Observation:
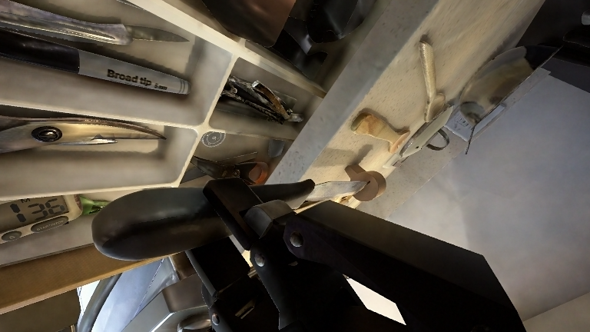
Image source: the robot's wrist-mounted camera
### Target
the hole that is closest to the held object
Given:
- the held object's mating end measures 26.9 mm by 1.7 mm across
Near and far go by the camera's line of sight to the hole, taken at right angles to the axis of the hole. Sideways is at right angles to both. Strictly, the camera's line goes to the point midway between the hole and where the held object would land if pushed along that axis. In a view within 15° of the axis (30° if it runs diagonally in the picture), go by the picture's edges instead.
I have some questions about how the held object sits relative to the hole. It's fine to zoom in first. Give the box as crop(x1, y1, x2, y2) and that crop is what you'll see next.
crop(310, 130, 410, 230)
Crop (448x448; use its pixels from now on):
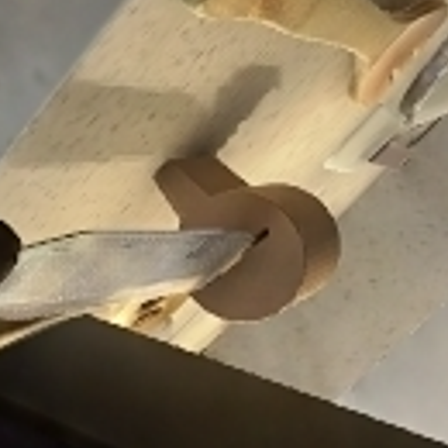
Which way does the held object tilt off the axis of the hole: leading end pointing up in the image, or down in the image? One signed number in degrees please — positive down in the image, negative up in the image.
3
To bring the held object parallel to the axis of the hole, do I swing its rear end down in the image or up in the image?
down
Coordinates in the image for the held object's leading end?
(232, 258)
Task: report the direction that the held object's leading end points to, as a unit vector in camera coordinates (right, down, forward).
[0.60, 0.01, 0.80]
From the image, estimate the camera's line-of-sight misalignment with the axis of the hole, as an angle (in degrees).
19°
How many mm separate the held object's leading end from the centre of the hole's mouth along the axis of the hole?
Can't tell exactly from this far: about 0 to 8 mm. A closer look would help.
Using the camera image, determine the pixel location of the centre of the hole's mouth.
(236, 256)
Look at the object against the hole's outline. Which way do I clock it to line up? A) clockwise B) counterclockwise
A
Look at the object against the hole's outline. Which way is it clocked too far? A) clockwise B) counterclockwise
B
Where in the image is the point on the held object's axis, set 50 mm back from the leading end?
(172, 270)
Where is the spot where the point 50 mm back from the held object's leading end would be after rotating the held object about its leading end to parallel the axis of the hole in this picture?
(174, 279)
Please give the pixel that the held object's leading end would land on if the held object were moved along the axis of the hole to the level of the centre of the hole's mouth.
(236, 257)
